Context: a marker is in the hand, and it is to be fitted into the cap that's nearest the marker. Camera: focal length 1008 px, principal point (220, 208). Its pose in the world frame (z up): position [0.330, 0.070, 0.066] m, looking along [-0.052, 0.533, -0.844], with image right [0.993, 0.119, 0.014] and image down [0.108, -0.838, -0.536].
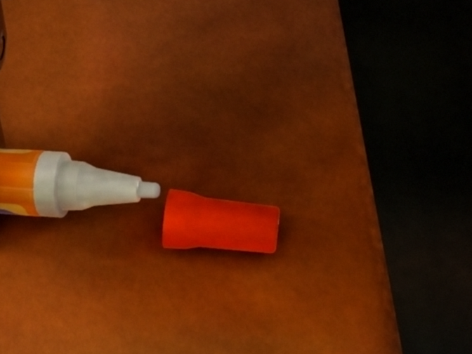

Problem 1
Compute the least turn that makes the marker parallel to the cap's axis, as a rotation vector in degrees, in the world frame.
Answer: [0, 5, 0]
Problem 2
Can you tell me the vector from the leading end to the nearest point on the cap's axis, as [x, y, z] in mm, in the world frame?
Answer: [0.0, -1.8, -9.5]
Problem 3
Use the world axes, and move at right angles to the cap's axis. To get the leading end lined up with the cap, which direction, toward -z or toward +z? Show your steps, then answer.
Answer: Move toward the bottom of the picture ≈ 6.5 mm, along [0.00, -0.85, -0.53]
Move away from the viewer ≈ 7.1 mm, along [0.00, 0.53, -0.85]
z: 6.5 × -0.53 + 7.1 × -0.85 = -9.5 mm
Answer: -z
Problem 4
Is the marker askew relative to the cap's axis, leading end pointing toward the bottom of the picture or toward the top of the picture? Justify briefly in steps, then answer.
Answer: Leading end at (159, 190)
30 mm back along its center line: (40, 183)
If it were straight, that would be at (38, 177)
The difference has a component of 5.3 px toward the bottom of the picture
At about 4.08 px/mm, that's 5.3 / 4.08 = 1.3 mm
Its rear end leans asin(1.3 / 30) = 2° that way, so its leading end points toward the top of the picture
Answer: Up
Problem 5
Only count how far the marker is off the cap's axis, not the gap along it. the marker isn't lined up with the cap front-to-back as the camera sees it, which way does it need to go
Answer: back, away from the camera
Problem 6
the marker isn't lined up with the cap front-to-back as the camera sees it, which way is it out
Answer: forward, toward the camera
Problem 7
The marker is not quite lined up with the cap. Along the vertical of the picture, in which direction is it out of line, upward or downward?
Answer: Upward
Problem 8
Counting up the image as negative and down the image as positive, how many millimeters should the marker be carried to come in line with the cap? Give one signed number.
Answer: +6.5 mm
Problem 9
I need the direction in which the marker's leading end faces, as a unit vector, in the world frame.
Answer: [1.00, -0.01, 0.09]
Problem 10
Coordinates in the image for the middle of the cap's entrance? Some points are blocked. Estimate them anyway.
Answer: (167, 218)
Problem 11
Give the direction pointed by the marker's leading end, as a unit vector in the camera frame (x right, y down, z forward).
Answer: [0.99, 0.06, -0.13]
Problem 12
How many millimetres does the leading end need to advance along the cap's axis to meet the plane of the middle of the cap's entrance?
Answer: 1.7 mm
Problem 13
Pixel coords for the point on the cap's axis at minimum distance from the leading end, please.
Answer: (160, 217)
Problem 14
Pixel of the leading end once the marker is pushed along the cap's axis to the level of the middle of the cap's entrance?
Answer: (166, 191)
